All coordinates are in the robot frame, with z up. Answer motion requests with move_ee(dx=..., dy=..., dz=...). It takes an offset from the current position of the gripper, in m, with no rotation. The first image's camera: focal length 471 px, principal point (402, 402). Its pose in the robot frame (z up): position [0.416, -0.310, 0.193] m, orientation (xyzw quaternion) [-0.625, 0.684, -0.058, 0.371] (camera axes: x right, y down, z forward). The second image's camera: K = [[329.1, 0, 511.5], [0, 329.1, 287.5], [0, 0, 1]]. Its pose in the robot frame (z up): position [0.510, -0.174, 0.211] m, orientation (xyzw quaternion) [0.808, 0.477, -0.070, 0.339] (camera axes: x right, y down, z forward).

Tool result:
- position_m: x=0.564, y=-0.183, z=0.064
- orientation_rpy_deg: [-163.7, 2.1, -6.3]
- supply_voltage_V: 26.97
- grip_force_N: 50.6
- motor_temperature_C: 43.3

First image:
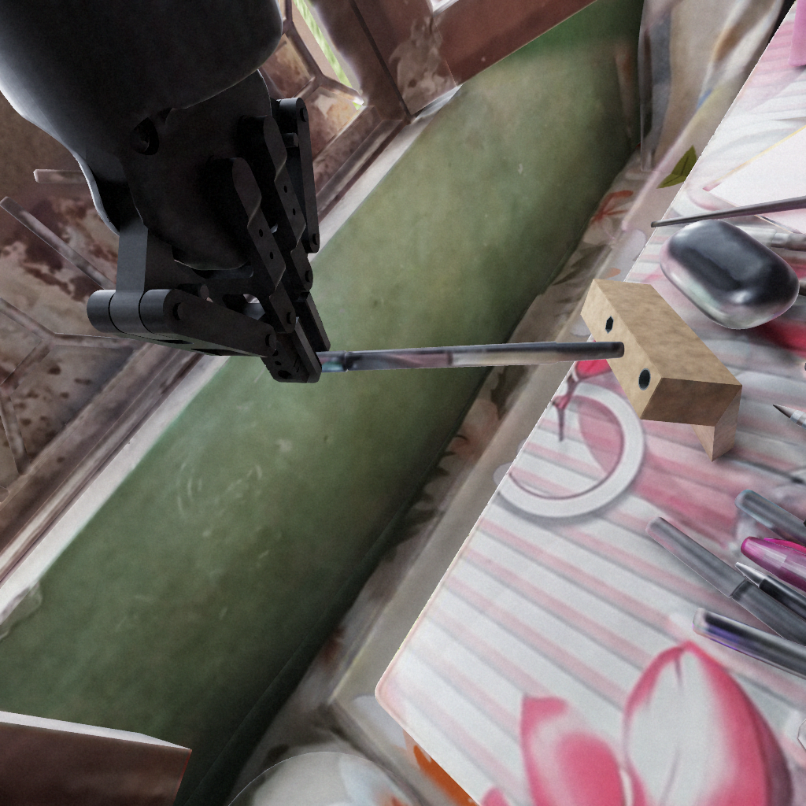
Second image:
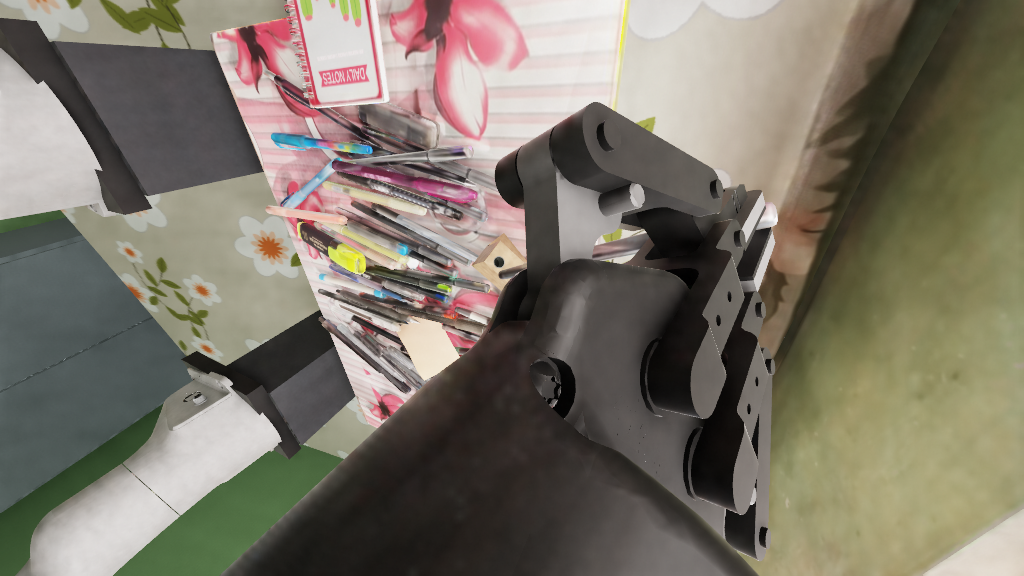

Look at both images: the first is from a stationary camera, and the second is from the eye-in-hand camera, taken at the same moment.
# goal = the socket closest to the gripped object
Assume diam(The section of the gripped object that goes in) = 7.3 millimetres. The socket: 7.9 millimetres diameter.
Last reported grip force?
50.6 N

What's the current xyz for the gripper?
x=0.564, y=-0.183, z=0.064

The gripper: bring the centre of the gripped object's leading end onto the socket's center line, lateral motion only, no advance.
move_ee(dx=-0.007, dy=0.004, dz=-0.007)
